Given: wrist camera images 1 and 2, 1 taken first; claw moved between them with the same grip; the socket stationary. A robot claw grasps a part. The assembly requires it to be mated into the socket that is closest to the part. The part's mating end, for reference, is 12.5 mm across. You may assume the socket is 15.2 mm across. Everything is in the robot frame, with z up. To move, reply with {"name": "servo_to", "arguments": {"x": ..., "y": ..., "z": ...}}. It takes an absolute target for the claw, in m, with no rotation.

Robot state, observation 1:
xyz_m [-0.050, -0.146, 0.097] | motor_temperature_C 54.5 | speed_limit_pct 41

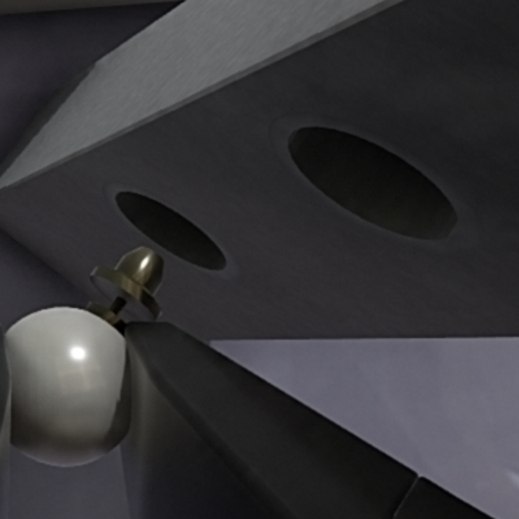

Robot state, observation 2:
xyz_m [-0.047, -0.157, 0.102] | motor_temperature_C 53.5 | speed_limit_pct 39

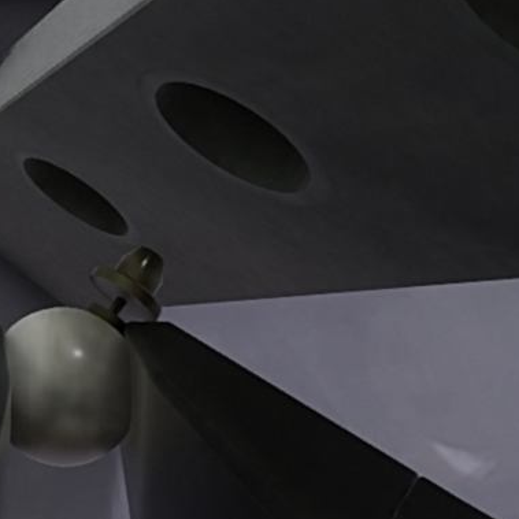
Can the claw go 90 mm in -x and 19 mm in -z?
{"name": "servo_to", "arguments": {"x": -0.137, "y": -0.157, "z": 0.083}}
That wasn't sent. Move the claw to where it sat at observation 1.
{"name": "servo_to", "arguments": {"x": -0.050, "y": -0.146, "z": 0.097}}
